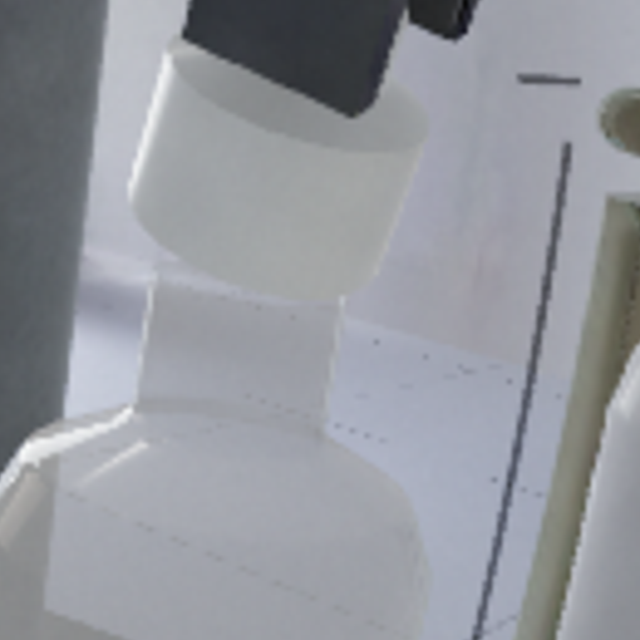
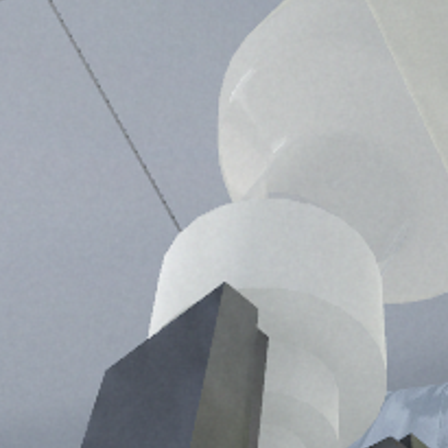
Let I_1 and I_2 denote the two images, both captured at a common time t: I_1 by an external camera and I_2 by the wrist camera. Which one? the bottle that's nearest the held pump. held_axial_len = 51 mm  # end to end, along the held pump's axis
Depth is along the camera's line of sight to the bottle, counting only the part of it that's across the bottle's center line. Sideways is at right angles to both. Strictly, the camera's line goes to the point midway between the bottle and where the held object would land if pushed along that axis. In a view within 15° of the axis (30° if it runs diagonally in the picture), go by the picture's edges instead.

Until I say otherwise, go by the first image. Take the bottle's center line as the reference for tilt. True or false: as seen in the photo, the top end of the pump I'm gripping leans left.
False

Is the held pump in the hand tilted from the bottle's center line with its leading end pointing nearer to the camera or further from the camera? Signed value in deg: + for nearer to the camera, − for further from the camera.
-18.9

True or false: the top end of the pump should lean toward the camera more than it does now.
False

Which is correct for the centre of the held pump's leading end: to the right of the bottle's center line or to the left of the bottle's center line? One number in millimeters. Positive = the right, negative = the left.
-0.3
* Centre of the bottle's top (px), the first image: (228, 418)
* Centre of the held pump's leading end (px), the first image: (254, 227)
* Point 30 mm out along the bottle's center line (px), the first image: (273, 109)
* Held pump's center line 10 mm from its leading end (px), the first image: (281, 133)
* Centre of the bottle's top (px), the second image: (337, 202)
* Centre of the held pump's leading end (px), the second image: (271, 286)
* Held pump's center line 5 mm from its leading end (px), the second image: (268, 316)
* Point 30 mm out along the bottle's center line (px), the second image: (232, 350)
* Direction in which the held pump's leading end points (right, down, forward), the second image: [0.02, -0.52, 0.86]
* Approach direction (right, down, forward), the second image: [0.36, -0.45, 0.82]
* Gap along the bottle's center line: 18.6 mm
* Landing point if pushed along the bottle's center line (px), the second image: (332, 200)
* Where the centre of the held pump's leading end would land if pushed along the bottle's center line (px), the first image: (225, 416)
